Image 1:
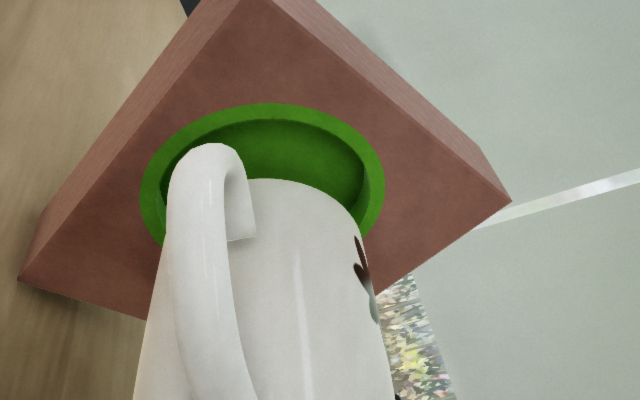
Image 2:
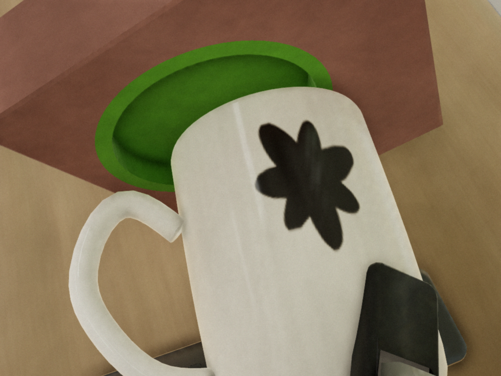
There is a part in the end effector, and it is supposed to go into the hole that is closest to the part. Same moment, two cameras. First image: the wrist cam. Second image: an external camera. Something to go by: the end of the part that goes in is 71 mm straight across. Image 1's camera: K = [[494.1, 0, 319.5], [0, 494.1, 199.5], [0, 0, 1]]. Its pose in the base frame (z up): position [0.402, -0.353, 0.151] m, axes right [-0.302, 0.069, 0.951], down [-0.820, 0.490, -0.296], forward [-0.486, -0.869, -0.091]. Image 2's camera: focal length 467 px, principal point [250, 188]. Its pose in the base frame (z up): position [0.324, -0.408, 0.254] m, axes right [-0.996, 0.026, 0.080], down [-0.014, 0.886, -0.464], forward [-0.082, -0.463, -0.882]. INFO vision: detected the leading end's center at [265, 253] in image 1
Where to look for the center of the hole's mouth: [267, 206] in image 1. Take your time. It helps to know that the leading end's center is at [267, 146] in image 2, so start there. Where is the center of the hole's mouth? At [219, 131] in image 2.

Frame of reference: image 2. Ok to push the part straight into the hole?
No. Tilt the part's tail end 5° to the right, pivoting on its leading end. Move the part 14.4 mm to the left and 11.3 mm nearer to the camera. Then slide it straight in.
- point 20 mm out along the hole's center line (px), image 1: [271, 250]
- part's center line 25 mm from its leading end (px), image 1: [265, 309]
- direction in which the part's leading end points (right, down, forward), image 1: [-0.09, -0.64, 0.76]
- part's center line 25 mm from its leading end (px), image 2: [283, 208]
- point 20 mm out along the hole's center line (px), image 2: [235, 179]
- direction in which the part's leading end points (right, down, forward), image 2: [-0.21, -0.89, 0.41]
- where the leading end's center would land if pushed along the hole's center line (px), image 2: [262, 133]
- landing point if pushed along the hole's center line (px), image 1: [263, 241]
